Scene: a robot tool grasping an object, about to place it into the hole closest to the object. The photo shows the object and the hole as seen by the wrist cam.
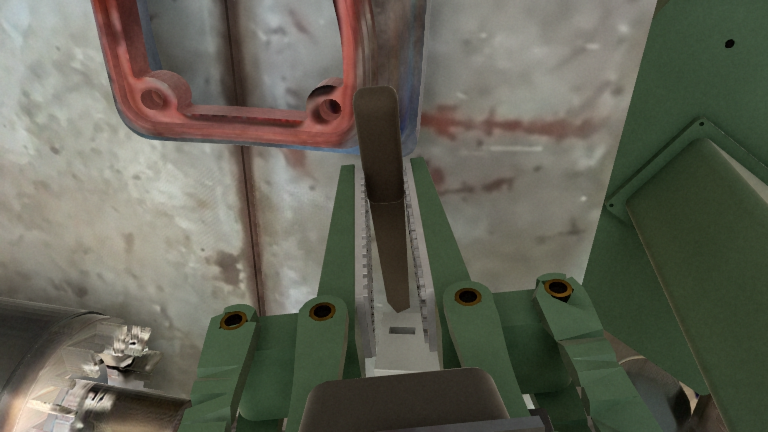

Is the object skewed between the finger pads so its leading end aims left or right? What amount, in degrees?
0 degrees

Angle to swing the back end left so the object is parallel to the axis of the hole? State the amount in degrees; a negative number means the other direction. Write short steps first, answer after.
Leading end at [399, 311]
50 mm back along its center line: [391, 243]
If it were straight, that would be at [386, 236]
The difference has a component of 3.8 px right
At about 2.49 px/mm, that's 3.8 / 2.49 = 1.5 mm
Its back end leans asin(1.5 / 50) = 2° that way, so its leading end points left
So: 2

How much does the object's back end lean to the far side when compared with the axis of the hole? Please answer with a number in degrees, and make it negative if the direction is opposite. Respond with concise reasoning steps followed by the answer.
If it were straight, the object would be seen about 38° from end-on
It's seen about 33° from end-on
Its back end leans 38 - 33 = 5° to the near side, so its leading end points to the far side
So: -5

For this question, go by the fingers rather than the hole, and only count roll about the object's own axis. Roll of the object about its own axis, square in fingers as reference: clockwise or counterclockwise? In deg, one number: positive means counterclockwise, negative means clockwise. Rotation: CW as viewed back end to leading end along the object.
-1

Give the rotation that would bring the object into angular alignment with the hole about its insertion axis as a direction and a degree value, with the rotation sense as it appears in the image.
clockwise 9 deg

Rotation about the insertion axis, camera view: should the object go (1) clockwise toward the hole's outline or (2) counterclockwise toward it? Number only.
1

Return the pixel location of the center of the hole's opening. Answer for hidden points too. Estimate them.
[402, 330]

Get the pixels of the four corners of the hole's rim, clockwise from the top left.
[389, 326], [415, 327], [415, 334], [388, 333]

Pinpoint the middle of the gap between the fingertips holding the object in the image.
[385, 195]

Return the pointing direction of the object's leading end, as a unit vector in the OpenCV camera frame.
[0.08, 0.68, 0.73]

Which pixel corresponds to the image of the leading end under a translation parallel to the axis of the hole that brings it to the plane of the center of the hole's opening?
[402, 329]
